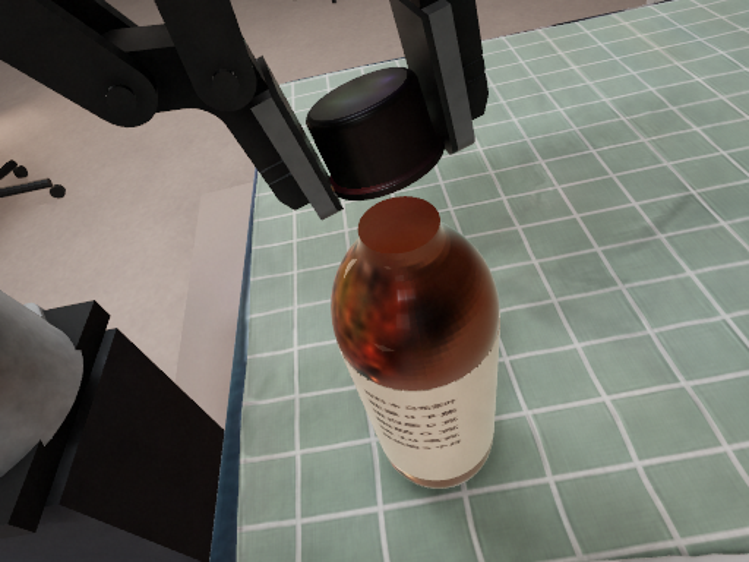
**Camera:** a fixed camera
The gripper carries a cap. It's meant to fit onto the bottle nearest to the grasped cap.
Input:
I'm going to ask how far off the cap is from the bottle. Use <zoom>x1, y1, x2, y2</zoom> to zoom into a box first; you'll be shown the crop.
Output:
<zoom>280, 60, 560, 340</zoom>
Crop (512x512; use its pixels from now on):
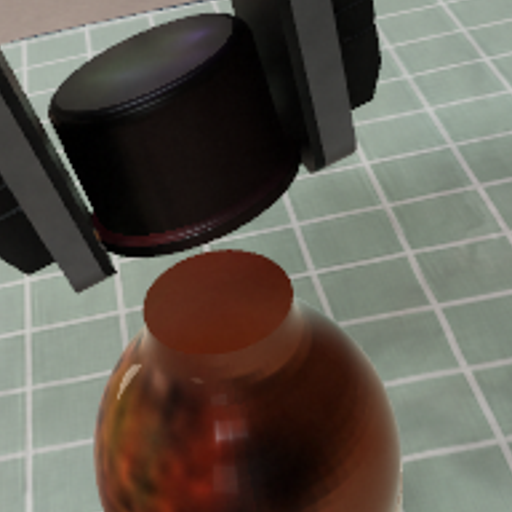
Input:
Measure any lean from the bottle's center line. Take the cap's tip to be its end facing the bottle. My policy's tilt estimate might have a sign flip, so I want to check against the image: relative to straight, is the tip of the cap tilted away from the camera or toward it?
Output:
The tip is tilted toward the camera.
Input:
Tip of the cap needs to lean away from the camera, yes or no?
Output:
Yes
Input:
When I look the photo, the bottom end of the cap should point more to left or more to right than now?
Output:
left
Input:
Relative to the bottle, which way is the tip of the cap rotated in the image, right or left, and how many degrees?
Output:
Right, 11 degrees
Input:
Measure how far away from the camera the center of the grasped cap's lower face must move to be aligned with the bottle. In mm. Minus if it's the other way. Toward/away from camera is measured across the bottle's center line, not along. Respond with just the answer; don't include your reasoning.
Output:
0
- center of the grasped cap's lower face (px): [195, 192]
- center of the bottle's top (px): [216, 299]
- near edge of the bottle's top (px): [226, 353]
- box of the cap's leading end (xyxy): [95, 133, 301, 259]
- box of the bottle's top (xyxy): [142, 249, 292, 354]
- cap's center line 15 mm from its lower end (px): [158, 101]
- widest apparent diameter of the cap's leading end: 222 px
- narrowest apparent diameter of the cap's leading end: 96 px
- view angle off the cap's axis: 65 deg
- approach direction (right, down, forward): [0.17, 0.64, 0.75]
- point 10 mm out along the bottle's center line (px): [208, 254]
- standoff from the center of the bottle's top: 22 mm
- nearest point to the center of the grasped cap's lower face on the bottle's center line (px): [197, 192]
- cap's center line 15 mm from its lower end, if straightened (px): [178, 102]
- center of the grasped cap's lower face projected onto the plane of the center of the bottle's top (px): [214, 299]
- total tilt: 14 deg
